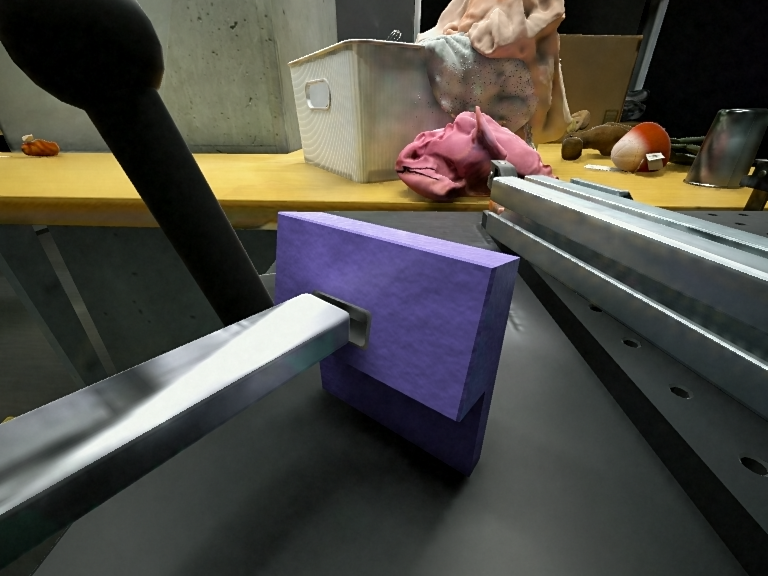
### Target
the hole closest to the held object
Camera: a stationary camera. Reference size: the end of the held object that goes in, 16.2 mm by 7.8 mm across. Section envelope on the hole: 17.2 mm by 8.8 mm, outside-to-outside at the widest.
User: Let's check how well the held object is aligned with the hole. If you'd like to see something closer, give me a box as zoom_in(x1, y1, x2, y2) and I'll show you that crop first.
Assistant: zoom_in(30, 100, 450, 520)
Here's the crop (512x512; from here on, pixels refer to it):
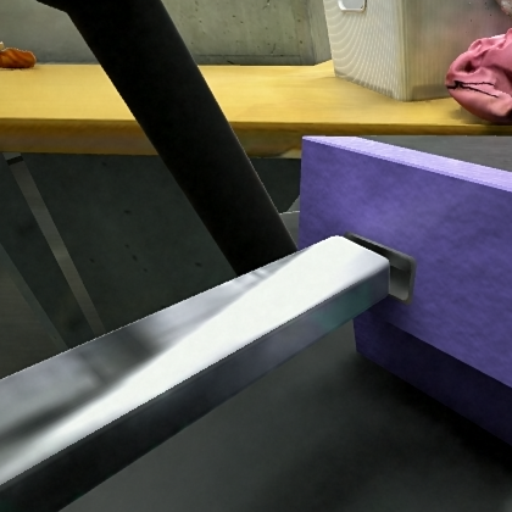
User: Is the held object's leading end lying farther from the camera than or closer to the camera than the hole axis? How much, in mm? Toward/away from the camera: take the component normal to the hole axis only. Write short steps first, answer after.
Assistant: Leading end at [365, 261], hole at [376, 266]
Gap along the axis ≈ 0.9 mm
Pushed straight in, it lands at [368, 260]
Its miss has a component of 6.0 px farther from the camera
Scale that way ≈ 3.47 px/mm
Offset = 6.0 / 3.47 = 1.7 mm
=> farther, 1.7 mm
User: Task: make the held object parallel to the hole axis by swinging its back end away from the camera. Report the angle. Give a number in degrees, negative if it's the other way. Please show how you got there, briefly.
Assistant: If it were straight, the held object would be seen about 47° from end-on
It's seen about 51° from end-on
Its back end leans 51 - 47 = 4° farther from the camera, so its leading end points closer to the camera
=> -4
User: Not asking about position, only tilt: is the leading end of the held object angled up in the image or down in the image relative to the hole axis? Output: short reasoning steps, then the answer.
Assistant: Leading end at [365, 261]
50 mm back along its center line: [45, 429]
If it were straight, that would be at [25, 373]
The difference has a component of 60.7 px down in the image
At about 9.39 px/mm, that's 60.7 / 9.39 = 6.5 mm
Its back end leans asin(6.5 / 50) = 7° that way, so its leading end points up in the image
=> up
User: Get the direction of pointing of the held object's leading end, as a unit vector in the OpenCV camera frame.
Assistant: [0.58, -0.31, 0.76]
